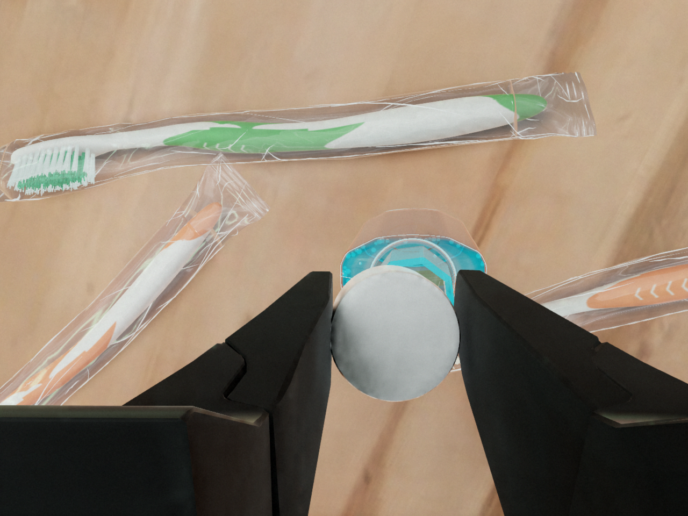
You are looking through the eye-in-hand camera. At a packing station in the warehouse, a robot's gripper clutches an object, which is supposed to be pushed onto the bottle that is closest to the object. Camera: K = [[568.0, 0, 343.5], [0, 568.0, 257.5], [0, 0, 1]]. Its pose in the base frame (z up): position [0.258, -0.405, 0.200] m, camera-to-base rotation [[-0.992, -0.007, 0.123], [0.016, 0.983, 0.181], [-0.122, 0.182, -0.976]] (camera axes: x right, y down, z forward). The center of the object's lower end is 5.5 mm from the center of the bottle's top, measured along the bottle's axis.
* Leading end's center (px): [388, 323]
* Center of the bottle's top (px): [412, 299]
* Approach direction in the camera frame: [0.12, -0.18, 0.98]
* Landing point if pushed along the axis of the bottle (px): [389, 315]
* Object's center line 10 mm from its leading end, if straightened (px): [386, 339]
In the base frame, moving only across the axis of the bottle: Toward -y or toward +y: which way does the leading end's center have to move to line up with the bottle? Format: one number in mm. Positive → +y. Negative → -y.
-4
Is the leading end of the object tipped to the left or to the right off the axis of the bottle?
Left
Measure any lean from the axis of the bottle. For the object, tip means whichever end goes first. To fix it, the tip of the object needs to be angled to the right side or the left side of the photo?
It needs to be angled to the right side.
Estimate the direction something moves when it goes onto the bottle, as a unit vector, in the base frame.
[0.00, 0.00, -1.00]
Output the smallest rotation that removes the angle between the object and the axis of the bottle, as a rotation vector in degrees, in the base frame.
[-10, 6, 0]
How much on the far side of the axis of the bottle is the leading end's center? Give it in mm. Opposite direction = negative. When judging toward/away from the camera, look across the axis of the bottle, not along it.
4
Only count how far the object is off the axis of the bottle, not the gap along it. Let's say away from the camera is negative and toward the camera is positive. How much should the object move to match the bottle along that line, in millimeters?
+4 mm
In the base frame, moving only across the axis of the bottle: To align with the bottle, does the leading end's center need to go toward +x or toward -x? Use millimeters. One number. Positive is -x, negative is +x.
5
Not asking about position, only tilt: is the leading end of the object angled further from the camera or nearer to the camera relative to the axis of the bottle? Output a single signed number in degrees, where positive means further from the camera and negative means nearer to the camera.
10
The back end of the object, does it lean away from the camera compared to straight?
No
